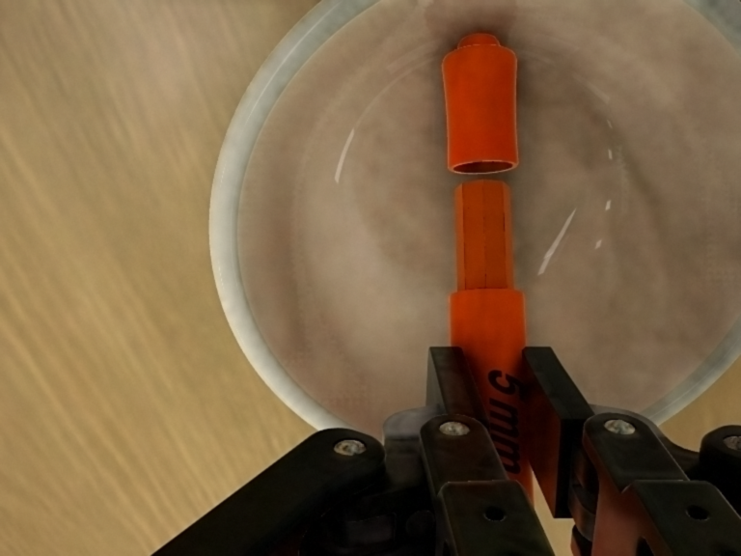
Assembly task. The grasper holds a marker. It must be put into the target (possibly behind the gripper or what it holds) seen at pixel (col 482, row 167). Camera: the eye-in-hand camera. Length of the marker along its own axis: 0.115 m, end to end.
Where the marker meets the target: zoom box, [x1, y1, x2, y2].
[370, 150, 640, 420]
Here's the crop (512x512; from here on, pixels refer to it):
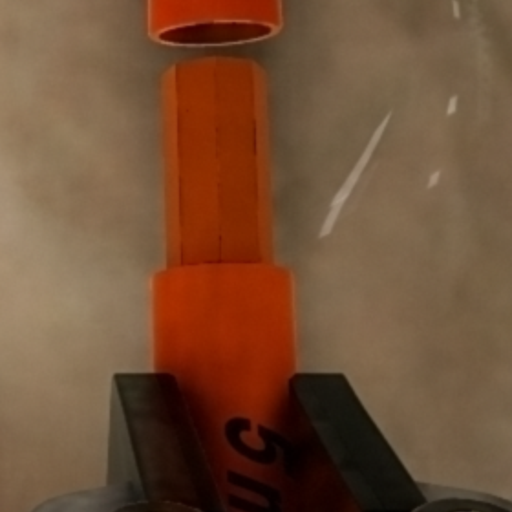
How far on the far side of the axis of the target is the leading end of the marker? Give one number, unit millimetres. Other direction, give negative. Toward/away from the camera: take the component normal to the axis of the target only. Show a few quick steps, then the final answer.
Leading end at x=213, y=73, target at x=215, y=33
Gap along the axis ≈ 5.7 mm
Pushed straight in, it lands at x=211, y=30
Its miss has a component of 3.3 px towards the camera
Scale that way ≈ 1.46 px/mm
Offset = 3.3 / 1.46 = 2.3 mm
=> -2.3
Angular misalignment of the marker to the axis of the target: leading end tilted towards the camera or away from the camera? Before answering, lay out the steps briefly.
If it were straight, the marker would be seen about 81° from end-on
It's seen about 71° from end-on
Its back end leans 81 - 71 = 10° towards the camera, so its leading end points away from the camera
=> Away
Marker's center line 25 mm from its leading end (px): x=220, y=260
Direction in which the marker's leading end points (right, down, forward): [0.00, -0.98, 0.22]
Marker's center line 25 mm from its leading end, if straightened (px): x=220, y=264
